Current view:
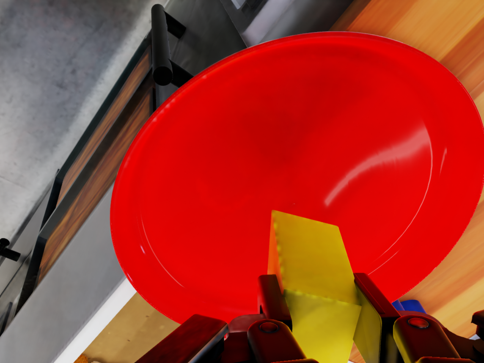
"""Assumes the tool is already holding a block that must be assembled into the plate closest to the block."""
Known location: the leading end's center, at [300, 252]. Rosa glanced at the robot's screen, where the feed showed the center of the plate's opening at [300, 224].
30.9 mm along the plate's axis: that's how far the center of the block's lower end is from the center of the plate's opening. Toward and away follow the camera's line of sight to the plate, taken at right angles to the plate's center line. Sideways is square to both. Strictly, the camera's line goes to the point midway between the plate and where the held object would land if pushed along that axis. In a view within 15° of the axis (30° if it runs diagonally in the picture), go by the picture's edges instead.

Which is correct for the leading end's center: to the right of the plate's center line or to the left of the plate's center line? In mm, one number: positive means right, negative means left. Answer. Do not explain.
-4.8

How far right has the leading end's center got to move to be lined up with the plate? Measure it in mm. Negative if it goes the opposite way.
4.8

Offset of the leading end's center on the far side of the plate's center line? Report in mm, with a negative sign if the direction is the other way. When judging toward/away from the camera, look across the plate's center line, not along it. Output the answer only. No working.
-13.7

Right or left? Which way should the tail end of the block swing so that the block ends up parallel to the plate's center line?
Right

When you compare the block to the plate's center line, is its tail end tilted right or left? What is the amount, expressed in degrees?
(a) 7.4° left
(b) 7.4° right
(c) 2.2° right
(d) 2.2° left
a
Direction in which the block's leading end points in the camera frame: [0.01, -0.62, 0.78]
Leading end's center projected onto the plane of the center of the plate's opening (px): [283, 208]
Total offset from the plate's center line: 14.5 mm
